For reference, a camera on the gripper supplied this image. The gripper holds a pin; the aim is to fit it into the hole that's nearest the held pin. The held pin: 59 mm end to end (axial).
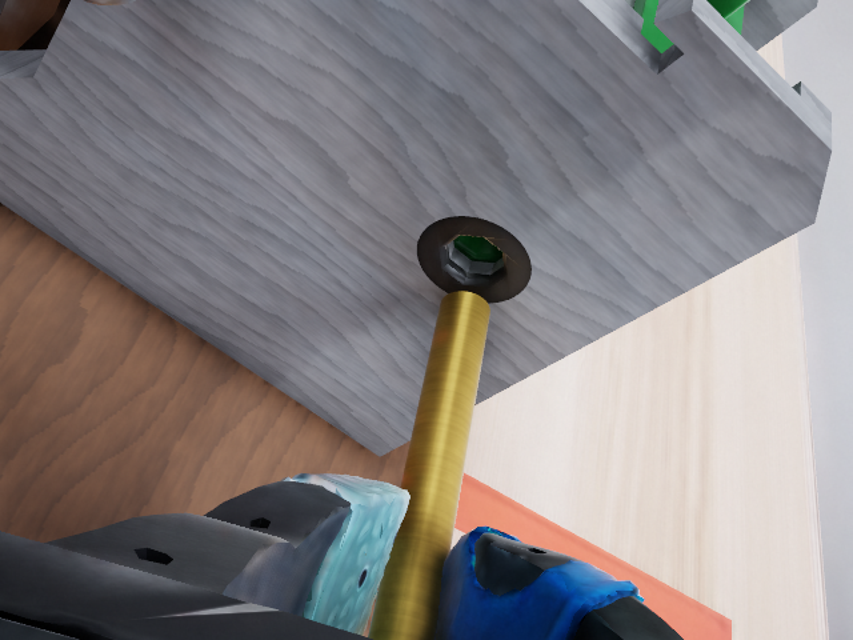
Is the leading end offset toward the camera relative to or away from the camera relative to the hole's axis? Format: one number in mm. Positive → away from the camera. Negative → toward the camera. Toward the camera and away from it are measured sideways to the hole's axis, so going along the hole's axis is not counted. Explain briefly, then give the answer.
Leading end at (465, 306), hole at (474, 261)
Gap along the axis ≈ 2.2 mm
Pushed straight in, it lands at (469, 296)
Its miss has a component of 34.7 px away from the camera
Scale that way ≈ 4.41 px/mm
Offset = 34.7 / 4.41 = 7.9 mm
So: 7.9
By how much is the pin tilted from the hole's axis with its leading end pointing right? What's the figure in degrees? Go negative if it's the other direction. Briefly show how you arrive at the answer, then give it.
Leading end at (465, 306)
50 mm back along its center line: (407, 606)
If it were straight, that would be at (357, 592)
The difference has a component of 52.6 px right
At about 8.2 px/mm, that's 52.6 / 8.2 = 6.4 mm
Its back end leans asin(6.4 / 50) = 7° that way, so its leading end points left
So: -7
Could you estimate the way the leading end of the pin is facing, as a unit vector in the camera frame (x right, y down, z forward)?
[0.17, -0.74, 0.65]
